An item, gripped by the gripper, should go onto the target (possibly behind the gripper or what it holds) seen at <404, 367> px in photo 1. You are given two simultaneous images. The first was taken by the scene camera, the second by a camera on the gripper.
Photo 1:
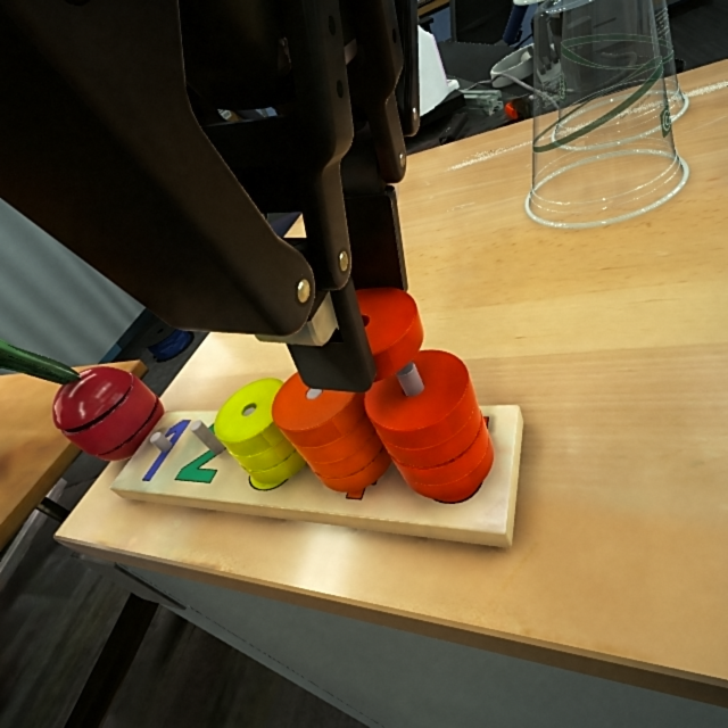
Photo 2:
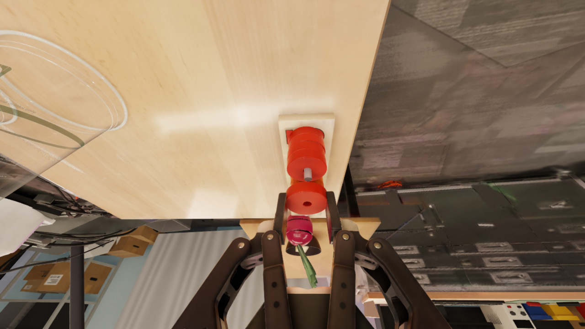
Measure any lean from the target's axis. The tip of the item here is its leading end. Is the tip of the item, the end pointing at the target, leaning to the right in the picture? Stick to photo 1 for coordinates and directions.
No

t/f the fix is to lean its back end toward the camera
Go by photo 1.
false

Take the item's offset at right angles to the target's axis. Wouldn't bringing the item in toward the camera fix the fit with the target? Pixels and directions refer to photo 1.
Yes

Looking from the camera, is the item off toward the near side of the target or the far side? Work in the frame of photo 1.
Far side

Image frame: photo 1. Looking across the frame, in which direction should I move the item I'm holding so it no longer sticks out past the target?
To the right.
